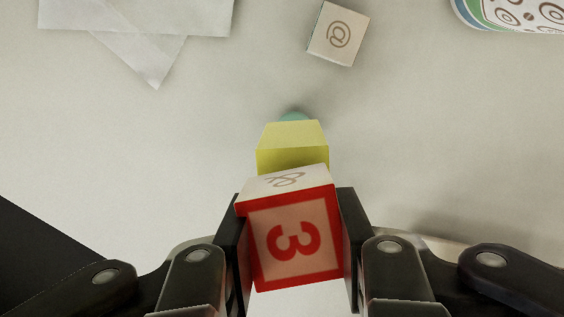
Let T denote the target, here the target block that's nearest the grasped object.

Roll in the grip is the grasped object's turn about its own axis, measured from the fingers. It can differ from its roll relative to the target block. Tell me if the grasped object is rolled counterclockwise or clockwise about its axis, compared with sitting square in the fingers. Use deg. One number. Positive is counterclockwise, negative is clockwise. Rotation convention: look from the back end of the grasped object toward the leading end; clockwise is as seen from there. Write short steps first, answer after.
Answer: Across its leading end, its midline runs from (255, 214) to (332, 199)
Square in the fingers, that would run from (254, 209) to (332, 204)
So it's rolled about 8° counterclockwise
Answer: 8
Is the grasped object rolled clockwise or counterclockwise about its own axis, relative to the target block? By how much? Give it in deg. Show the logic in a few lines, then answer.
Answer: Across its leading end, its midline runs from (255, 214) to (332, 199)
Matched to the target block, that would run from (254, 209) to (332, 204)
So it's rolled about 8° counterclockwise
Answer: Counterclockwise, 8°
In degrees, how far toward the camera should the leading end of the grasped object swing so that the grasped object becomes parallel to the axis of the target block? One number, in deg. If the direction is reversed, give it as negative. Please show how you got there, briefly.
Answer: Leading end at (293, 206)
30 mm back along its center line: (293, 240)
If it were straight, that would be at (293, 248)
The difference has a component of 7.8 px toward the camera
At about 2.98 px/mm, that's 7.8 / 2.98 = 2.6 mm
Its back end leans asin(2.6 / 30) = 5° that way, so its leading end points away from the camera
Answer: 5
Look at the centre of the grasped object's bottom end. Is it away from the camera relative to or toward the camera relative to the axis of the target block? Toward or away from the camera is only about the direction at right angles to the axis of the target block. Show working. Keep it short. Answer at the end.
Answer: Leading end at (293, 206), target block at (293, 182)
Gap along the axis ≈ 6.1 mm
Pushed straight on, it lands at (293, 200)
Its miss has a component of 18.3 px away from the camera
Scale that way ≈ 2.34 px/mm
Offset = 18.3 / 2.34 = 7.8 mm
Answer: Away
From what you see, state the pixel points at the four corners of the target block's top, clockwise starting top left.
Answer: (254, 149), (329, 144), (331, 213), (260, 217)
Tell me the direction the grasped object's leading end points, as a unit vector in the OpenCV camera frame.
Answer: [0.03, -0.19, 0.98]
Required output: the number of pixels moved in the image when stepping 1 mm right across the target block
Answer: 2.5
